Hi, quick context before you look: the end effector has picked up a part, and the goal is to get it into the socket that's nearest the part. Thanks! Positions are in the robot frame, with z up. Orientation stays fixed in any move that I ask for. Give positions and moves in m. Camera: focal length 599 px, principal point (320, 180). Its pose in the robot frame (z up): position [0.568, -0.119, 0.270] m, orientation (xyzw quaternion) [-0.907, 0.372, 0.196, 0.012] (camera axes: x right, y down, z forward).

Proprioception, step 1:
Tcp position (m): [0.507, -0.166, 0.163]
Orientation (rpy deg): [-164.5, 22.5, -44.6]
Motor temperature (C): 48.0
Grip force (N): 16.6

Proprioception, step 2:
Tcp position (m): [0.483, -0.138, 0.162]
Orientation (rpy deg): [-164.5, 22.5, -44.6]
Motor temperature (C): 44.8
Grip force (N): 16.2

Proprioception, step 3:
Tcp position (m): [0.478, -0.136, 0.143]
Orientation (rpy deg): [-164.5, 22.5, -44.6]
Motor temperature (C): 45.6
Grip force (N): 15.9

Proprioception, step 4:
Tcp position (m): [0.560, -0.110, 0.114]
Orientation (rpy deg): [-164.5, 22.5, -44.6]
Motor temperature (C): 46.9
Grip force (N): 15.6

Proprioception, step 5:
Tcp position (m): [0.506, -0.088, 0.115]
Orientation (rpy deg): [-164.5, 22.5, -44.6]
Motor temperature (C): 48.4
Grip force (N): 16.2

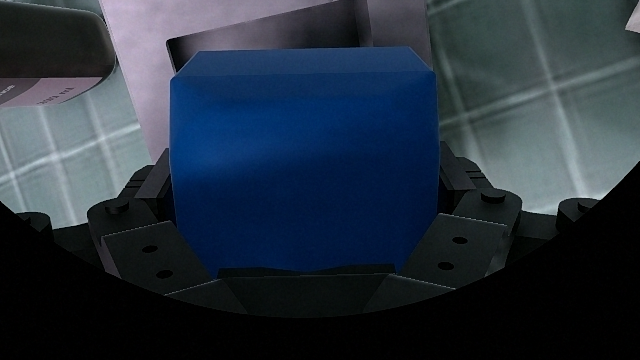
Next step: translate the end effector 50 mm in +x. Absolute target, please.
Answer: [0.556, -0.088, 0.115]
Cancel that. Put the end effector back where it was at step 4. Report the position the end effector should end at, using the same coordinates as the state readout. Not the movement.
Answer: [0.560, -0.110, 0.114]
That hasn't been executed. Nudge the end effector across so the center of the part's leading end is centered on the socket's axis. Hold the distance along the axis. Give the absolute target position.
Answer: [0.508, -0.086, 0.116]
